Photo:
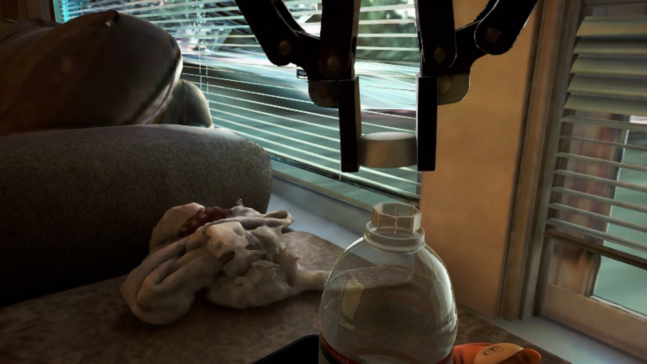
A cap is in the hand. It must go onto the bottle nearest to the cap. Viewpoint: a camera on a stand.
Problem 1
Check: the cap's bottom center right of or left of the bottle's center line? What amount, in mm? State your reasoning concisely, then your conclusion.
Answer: Bottom at (388, 161), bottle at (396, 209)
Gap along the axis ≈ 23.4 mm
Pushed straight on, it lands at (384, 214)
Its miss has a component of 12.1 px left
Scale that way ≈ 2.29 px/mm
Offset = 12.1 / 2.29 = 5.3 mm
So: Left, 5.3 mm
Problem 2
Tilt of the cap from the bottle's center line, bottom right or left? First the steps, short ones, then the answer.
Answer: Bottom at (388, 161)
10 mm back along its center line: (388, 138)
If it were straight, that would be at (390, 138)
The difference has a component of 2.3 px left
At about 2.43 px/mm, that's 2.3 / 2.43 = 0.9 mm
Its back end leans asin(0.9 / 10) = 5° that way, so its bottom points right
So: Right
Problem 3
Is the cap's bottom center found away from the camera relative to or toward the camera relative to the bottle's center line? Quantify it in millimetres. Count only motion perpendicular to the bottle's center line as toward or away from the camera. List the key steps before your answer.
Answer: Bottom at (388, 161), bottle at (396, 209)
Gap along the axis ≈ 23.4 mm
Pushed straight on, it lands at (384, 214)
Its miss has a component of 5.7 px toward the camera
Scale that way ≈ 0.74 px/mm
Offset = 5.7 / 0.74 = 7.7 mm
So: Toward, 7.7 mm
